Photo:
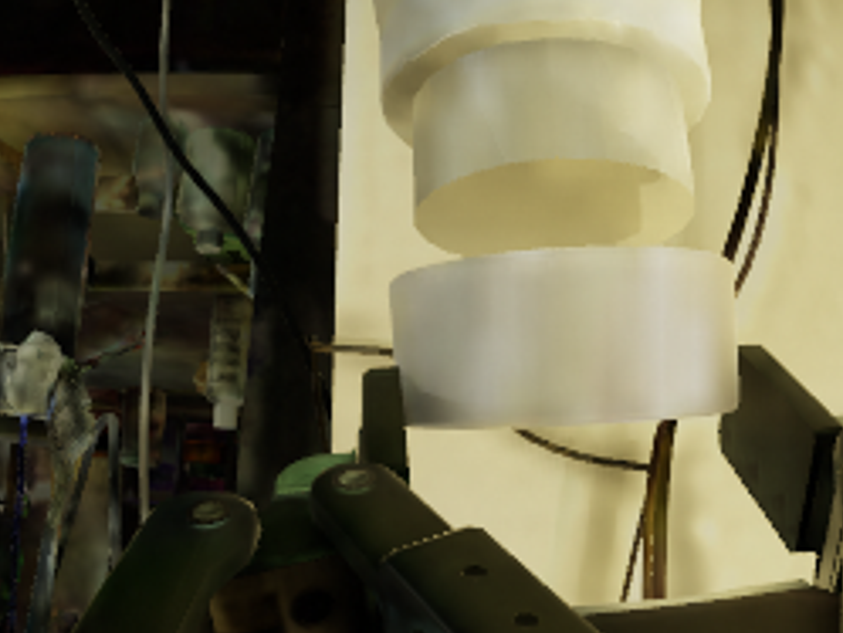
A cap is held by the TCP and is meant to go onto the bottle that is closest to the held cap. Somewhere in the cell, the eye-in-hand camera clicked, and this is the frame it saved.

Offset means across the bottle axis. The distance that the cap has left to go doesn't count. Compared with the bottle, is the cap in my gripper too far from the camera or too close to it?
It's too close to the camera.
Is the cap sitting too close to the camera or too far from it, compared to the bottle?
Too close
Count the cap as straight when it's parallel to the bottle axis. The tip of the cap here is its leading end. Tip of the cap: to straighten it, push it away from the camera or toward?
Away
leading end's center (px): (560, 271)
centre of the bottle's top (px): (555, 219)
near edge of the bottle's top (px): (551, 158)
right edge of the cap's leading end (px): (729, 261)
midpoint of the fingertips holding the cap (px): (563, 394)
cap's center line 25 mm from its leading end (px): (568, 411)
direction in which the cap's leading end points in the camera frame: [-0.05, -1.00, 0.04]
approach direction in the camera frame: [-0.01, -0.97, 0.24]
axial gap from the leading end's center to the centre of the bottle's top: 14.5 mm
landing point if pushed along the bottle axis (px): (555, 196)
